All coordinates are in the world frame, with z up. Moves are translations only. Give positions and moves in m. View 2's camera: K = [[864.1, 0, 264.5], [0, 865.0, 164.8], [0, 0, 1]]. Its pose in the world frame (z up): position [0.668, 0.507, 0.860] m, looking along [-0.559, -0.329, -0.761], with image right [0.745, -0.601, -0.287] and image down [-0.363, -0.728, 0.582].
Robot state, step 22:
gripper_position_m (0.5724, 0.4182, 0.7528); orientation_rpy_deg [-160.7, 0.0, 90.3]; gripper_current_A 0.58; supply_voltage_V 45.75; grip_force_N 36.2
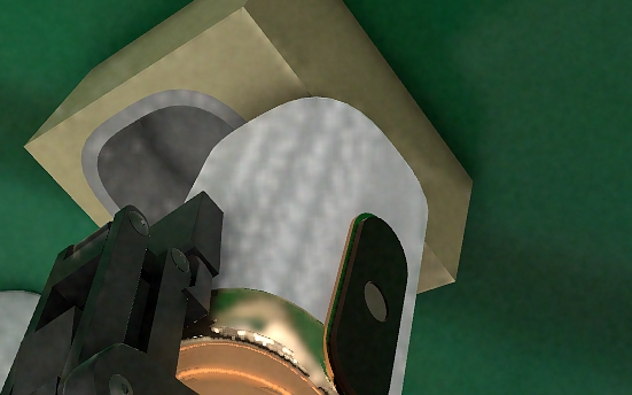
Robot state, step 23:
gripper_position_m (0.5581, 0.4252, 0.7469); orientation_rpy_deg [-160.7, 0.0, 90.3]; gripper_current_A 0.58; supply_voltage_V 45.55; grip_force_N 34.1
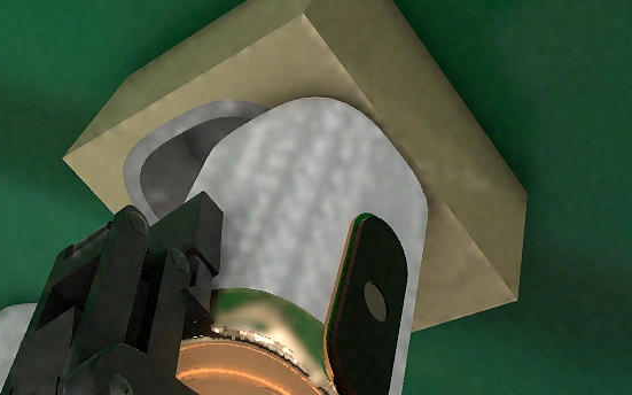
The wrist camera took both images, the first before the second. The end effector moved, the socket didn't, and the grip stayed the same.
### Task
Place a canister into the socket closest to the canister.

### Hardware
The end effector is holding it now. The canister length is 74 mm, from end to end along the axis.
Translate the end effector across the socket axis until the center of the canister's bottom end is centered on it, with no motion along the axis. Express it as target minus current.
(-0.0230, 0.0037, 0.0000)

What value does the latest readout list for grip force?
34.1 N

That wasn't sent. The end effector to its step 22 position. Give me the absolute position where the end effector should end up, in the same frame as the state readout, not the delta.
(0.5724, 0.4182, 0.7528)
